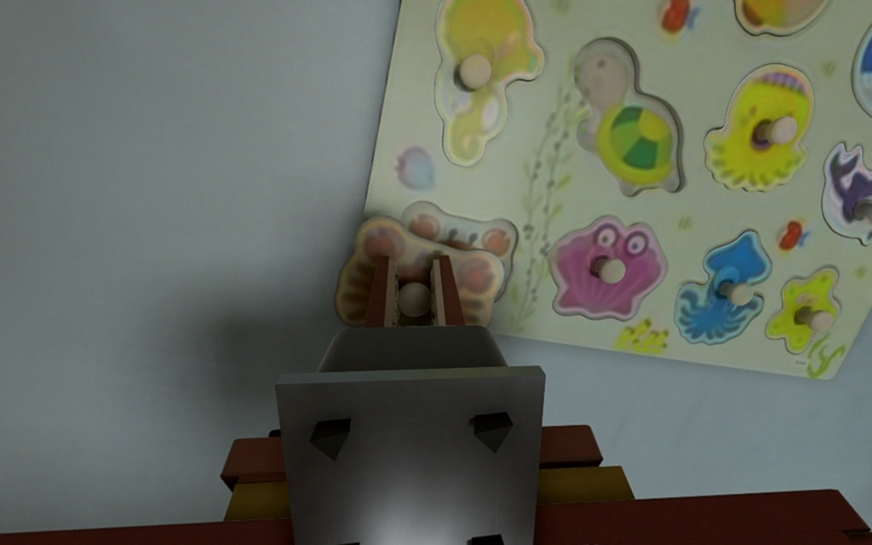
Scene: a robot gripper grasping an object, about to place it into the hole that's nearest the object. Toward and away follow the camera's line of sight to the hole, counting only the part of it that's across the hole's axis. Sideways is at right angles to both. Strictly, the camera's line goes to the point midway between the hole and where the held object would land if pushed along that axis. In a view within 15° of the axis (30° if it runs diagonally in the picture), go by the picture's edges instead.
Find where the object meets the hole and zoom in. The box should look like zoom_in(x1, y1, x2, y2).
zoom_in(220, 80, 600, 460)
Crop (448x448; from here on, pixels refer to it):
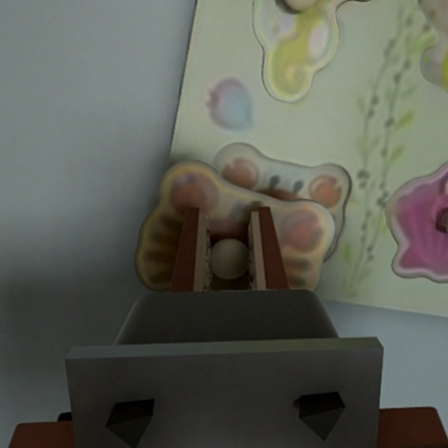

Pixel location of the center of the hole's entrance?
[277, 209]

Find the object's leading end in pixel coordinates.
[235, 245]

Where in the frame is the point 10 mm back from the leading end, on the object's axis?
[236, 254]

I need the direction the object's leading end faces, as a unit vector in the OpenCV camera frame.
[-0.06, -0.24, 0.97]

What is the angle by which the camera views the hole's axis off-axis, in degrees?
18

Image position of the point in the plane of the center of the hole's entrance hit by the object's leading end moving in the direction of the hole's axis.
[227, 220]

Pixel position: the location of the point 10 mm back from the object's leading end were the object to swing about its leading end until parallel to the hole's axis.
[239, 255]

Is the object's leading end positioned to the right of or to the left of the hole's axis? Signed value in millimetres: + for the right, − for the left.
-19.1

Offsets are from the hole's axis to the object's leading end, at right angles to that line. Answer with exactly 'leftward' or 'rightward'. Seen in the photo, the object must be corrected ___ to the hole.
rightward

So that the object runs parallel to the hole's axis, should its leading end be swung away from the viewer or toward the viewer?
toward

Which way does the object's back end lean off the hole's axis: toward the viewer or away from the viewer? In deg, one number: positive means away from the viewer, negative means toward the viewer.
-4

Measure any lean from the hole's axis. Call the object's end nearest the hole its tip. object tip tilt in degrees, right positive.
4

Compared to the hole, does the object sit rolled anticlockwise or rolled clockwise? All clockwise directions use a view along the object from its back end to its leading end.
clockwise

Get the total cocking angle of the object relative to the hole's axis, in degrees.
6
